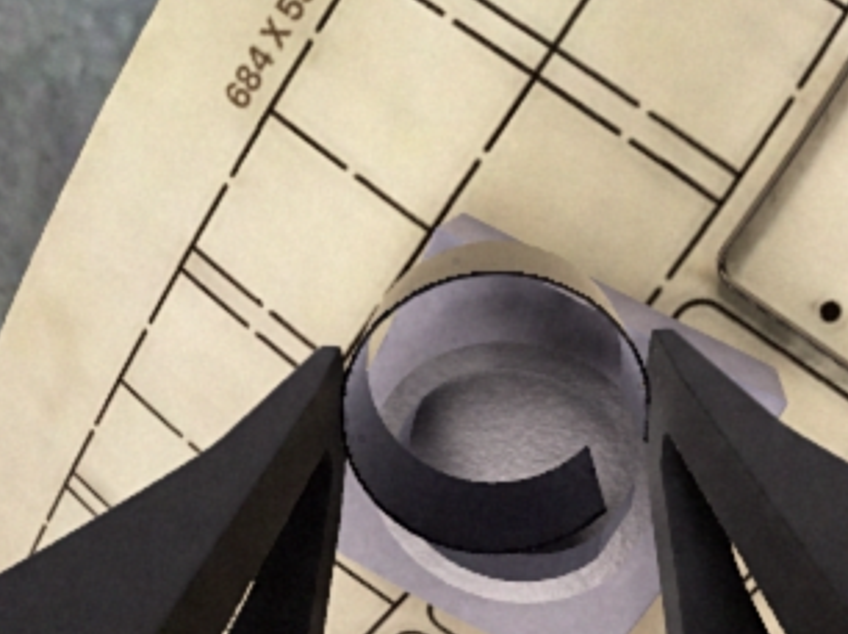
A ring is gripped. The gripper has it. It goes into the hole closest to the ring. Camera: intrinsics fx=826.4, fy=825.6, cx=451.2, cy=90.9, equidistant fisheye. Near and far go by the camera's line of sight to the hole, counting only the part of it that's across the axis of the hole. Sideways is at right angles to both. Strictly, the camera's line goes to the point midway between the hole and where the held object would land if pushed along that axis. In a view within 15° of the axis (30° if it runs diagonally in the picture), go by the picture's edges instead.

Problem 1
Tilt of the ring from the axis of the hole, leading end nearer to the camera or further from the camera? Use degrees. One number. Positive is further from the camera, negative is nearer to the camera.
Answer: 6

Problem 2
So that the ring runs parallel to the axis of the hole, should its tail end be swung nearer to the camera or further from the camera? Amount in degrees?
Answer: further, 6 deg

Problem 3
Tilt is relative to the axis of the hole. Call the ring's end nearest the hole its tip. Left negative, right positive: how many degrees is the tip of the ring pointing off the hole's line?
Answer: -11°

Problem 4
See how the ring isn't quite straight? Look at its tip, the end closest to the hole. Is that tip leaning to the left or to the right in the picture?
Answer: Left

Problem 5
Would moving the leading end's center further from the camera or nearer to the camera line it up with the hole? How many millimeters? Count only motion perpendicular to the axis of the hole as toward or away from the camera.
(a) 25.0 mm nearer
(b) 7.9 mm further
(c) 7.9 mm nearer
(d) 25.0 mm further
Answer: d

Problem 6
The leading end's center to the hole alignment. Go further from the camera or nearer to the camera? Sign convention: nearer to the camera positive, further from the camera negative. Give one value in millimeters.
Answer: -25.0
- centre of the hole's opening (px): [510, 481]
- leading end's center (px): [494, 369]
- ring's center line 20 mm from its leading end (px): [495, 414]
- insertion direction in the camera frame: [0.26, 0.00, 0.97]
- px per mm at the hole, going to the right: 5.3
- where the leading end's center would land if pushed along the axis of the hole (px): [510, 345]
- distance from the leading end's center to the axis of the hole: 27.7 mm
